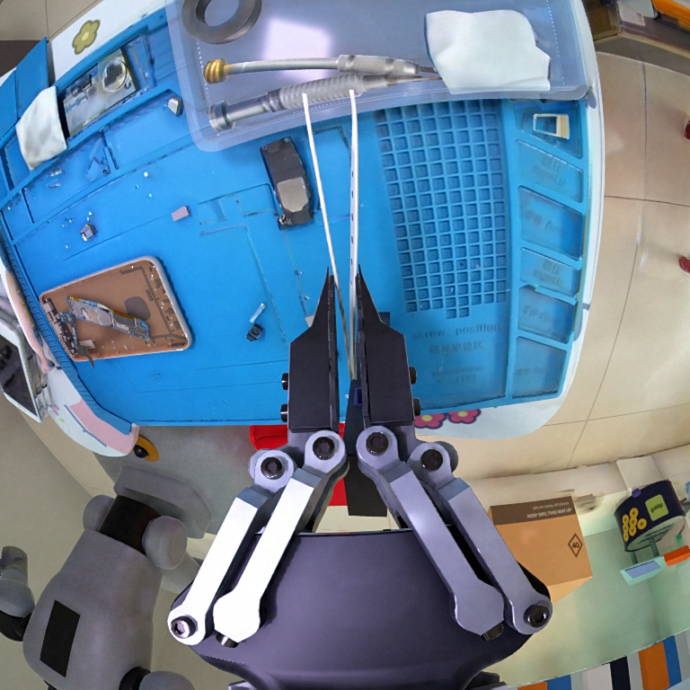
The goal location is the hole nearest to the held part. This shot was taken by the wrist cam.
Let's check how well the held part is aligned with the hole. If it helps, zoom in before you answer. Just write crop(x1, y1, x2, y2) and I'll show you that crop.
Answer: crop(290, 300, 410, 420)
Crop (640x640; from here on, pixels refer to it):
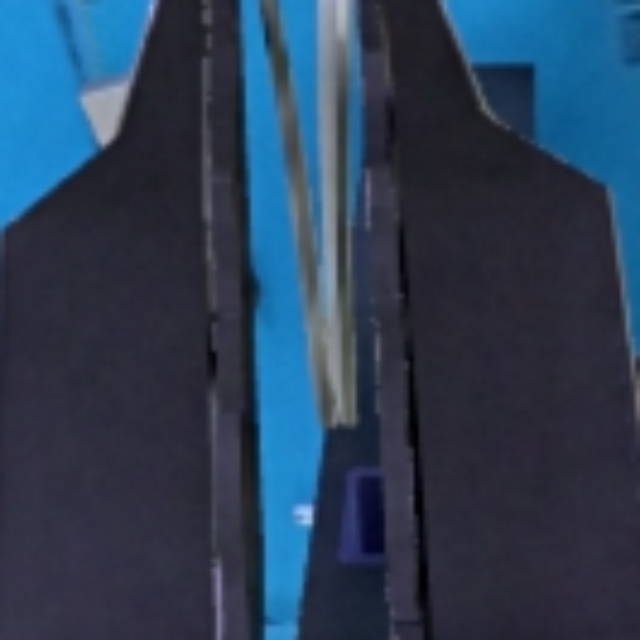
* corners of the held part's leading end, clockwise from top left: (309, 371), (345, 367), (358, 425), (320, 430)
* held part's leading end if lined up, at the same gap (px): (379, 407)
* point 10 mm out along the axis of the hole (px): (380, 424)
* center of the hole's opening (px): (385, 515)
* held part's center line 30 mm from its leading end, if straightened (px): (308, 70)
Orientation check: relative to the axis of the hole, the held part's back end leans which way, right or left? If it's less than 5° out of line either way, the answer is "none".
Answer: none
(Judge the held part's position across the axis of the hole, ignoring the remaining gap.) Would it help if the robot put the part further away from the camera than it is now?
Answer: No
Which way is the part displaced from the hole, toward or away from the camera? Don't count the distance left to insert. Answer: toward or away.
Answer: away
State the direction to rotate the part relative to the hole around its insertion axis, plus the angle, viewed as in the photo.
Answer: clockwise, 12°
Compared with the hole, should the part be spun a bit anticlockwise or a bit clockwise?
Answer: clockwise
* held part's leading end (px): (333, 398)
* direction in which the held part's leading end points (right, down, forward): [0.07, 0.83, 0.56]
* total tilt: 1°
